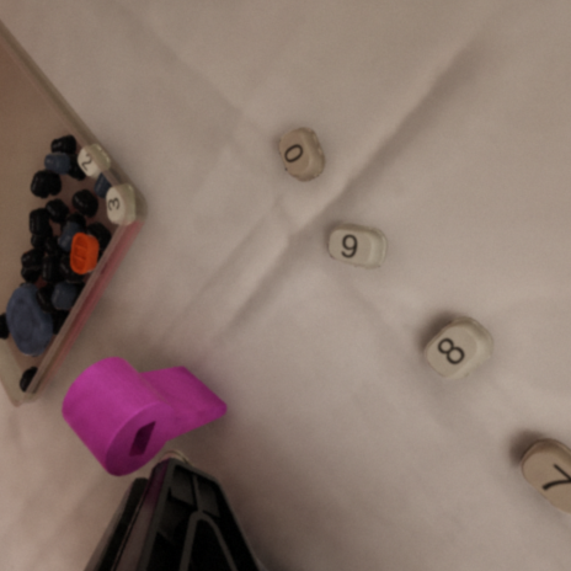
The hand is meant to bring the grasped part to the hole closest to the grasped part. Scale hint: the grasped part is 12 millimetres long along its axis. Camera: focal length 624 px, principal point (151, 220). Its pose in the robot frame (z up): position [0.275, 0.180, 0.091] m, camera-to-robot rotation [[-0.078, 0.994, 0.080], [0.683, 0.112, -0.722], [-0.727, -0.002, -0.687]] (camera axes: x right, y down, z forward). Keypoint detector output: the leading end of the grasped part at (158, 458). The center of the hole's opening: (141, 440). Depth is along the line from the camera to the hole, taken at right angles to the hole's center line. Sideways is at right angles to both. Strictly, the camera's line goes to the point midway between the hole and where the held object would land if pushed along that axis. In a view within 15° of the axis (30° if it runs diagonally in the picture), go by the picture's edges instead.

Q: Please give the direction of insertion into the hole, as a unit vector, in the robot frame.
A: [-0.34, -0.94, 0.00]
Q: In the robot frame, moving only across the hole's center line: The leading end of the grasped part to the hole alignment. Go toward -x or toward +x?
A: -x
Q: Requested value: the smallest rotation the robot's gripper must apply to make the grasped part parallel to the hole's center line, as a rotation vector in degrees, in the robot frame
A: [14, -5, 15]
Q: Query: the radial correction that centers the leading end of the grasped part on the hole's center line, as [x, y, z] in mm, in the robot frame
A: [-1.3, 0.5, 1.5]
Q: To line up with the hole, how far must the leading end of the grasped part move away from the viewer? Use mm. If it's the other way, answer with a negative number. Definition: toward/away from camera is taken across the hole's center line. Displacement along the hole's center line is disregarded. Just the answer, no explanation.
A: -2
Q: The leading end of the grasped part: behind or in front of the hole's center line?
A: behind
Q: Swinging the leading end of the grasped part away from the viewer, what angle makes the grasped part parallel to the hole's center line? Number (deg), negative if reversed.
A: 21
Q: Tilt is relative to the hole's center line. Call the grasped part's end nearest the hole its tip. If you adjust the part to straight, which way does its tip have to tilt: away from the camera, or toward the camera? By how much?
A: Away from the camera, 21 degrees
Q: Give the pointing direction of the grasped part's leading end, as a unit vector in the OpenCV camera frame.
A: [-0.68, -0.64, 0.36]
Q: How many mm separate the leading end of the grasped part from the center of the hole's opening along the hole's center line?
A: 5 mm
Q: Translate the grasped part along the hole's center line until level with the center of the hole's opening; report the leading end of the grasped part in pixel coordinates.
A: (144, 443)
